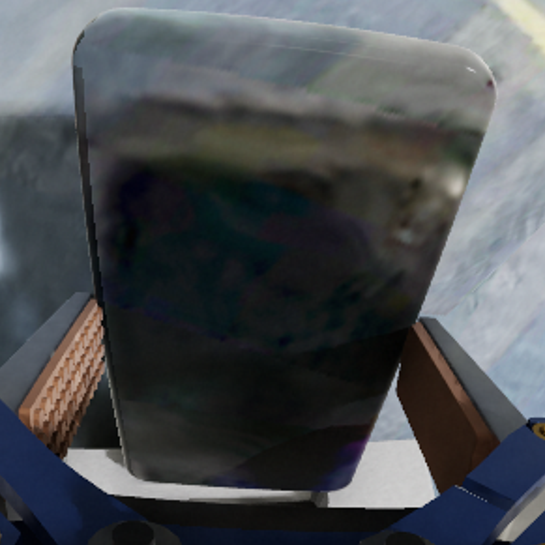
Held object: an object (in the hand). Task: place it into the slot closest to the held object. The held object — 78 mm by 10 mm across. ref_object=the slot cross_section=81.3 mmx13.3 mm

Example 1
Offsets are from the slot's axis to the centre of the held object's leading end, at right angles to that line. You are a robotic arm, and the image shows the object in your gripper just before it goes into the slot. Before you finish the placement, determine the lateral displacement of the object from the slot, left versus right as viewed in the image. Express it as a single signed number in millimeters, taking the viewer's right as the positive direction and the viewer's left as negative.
+7.7 mm
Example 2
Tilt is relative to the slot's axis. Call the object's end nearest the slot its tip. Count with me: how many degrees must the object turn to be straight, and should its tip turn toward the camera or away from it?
4 degrees, away from the camera.
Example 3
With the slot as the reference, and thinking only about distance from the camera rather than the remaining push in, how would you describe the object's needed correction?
Closer to the camera
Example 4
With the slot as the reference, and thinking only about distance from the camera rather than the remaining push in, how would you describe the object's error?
Further from the camera than the target
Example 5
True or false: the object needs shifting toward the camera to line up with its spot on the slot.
True
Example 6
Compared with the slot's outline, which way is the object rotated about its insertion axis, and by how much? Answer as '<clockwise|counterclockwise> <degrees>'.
clockwise 6
